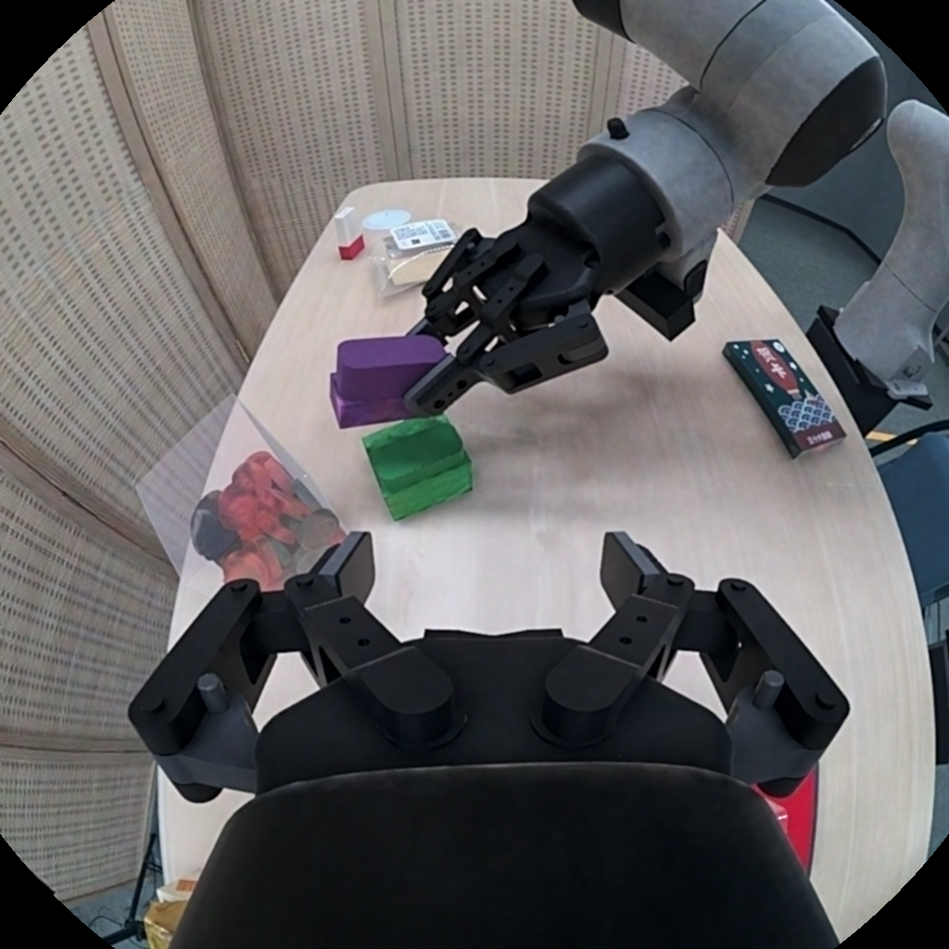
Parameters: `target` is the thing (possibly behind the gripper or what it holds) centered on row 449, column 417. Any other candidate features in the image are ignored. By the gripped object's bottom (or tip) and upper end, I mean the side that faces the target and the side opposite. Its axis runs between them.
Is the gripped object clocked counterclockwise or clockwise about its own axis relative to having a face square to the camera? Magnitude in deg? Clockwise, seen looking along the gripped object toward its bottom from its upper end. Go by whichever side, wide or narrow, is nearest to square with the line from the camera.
counterclockwise, 22°
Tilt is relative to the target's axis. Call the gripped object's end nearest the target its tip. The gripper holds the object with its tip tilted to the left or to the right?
The tip is tilted to the left.
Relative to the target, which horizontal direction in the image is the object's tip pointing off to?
Left
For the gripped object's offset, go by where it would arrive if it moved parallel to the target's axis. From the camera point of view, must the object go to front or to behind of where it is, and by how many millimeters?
To front, 15.1 mm
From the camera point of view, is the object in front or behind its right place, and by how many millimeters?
Behind, 15.1 mm
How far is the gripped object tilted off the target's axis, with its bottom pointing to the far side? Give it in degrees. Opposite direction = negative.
-7
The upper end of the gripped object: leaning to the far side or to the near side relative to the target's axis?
far side
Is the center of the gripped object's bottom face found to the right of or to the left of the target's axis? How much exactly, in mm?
left, 12.0 mm
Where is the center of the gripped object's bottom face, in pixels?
[385, 405]
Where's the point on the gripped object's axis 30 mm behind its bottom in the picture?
[391, 363]
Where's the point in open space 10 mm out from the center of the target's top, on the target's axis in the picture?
[415, 440]
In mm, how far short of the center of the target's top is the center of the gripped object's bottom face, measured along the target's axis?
31.9 mm
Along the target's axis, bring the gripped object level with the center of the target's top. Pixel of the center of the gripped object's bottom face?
[394, 436]
